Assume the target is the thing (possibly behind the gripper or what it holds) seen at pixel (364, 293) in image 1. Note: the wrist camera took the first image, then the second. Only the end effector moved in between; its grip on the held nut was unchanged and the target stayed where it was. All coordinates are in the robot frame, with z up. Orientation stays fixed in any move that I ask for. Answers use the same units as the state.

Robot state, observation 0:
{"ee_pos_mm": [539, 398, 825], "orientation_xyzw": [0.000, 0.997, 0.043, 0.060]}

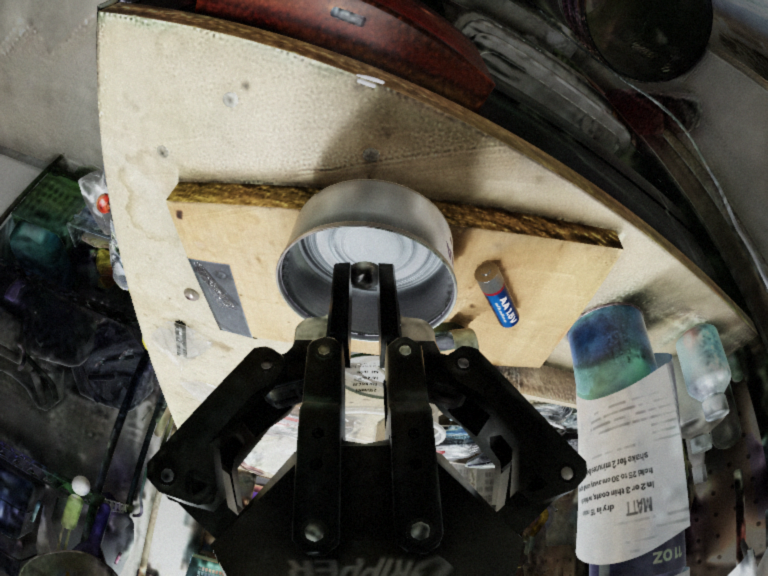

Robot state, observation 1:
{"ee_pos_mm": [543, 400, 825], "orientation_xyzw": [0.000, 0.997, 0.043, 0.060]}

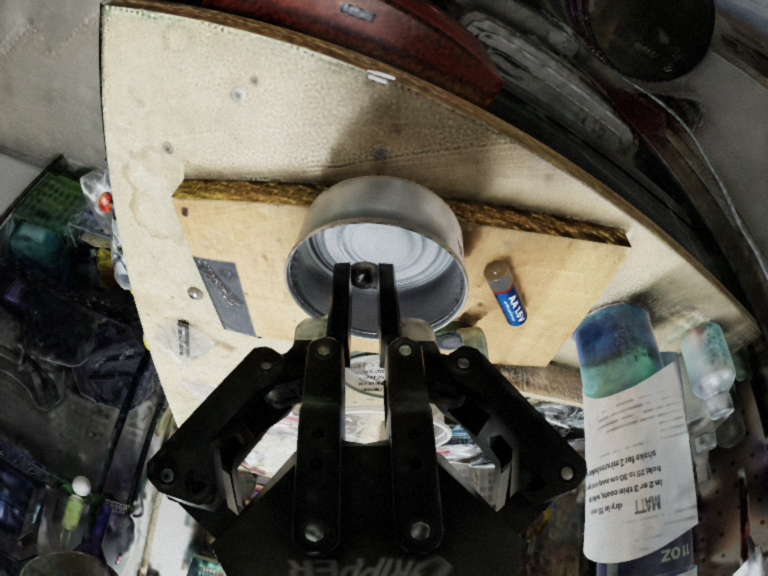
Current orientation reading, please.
[0.000, 0.997, 0.043, 0.060]
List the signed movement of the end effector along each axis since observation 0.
[4, 2, 0]
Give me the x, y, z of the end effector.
[543, 400, 825]
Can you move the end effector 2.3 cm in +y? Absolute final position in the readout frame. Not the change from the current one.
[543, 423, 825]
